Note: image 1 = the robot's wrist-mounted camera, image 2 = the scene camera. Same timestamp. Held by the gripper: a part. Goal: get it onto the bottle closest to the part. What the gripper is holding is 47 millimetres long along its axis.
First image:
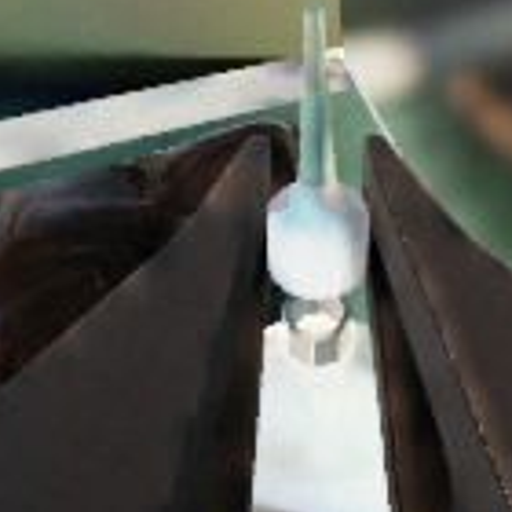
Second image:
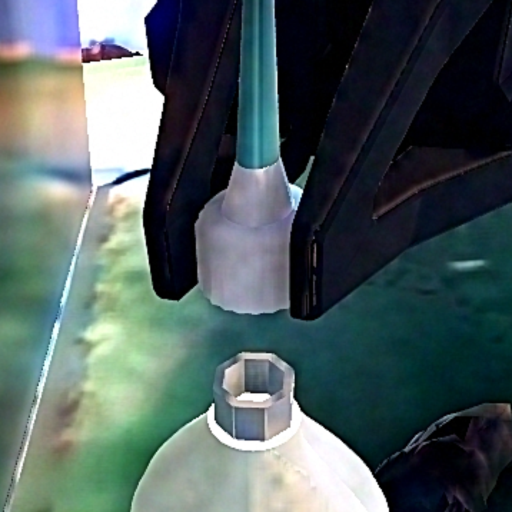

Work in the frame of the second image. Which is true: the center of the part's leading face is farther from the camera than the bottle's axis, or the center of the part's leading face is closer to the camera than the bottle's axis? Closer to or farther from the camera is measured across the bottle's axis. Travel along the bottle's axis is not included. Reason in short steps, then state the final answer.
The second image: lower end at (257, 277), bottle at (253, 379)
The first image: lower end at (318, 257), bottle at (317, 310)
Let g be the gap along the axis, d the offset away from the second image's camera, and s the offset to the right in the second image
s ≈ 0.7 mm
In the second image it looks 14.1 mm out along the axis: 0.7 g + 0.71 d = 14.1
In the first image it looks 7.8 mm out along the axis: 0.57 g - 0.77 d - 0.27 s = 7.8
Solving: g = 17.5 mm, d = 2.6 mm
Answer: Farther

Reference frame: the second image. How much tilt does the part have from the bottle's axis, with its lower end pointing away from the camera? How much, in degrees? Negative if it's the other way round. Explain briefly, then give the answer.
If it were straight, the part would be seen about 51° from end-on
It's seen about 51° from end-on
Its top leans 51 - 51 = 0°
Answer: 0
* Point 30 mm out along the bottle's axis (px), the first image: (316, 189)
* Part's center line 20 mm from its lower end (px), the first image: (316, 166)
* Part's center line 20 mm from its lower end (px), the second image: (258, 146)
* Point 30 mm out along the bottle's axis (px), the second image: (251, 211)
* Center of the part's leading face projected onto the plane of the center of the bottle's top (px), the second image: (257, 367)
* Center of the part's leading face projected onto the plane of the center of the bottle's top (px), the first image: (318, 323)
